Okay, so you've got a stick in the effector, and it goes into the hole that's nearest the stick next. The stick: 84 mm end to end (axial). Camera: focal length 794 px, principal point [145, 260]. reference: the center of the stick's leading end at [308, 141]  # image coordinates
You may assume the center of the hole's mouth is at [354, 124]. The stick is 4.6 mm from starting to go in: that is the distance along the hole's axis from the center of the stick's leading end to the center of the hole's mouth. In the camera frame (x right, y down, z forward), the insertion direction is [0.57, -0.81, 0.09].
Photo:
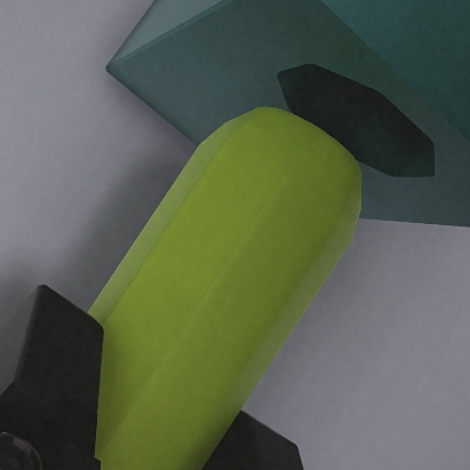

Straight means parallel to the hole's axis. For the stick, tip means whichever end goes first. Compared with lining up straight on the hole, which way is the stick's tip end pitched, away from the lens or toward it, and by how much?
Toward the lens, 4°
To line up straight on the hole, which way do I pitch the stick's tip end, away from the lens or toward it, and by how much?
Away from the lens, 4°
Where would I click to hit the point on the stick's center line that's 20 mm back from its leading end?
[210, 289]
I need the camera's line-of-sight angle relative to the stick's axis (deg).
75 degrees
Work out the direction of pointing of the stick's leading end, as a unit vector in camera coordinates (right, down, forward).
[0.55, -0.83, 0.03]
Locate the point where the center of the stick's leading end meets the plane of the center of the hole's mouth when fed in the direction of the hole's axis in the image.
[331, 108]
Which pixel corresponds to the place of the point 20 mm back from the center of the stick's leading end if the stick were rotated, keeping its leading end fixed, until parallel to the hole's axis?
[207, 286]
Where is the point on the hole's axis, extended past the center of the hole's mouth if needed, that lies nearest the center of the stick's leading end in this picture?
[331, 157]
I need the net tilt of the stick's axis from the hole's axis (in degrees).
4 degrees
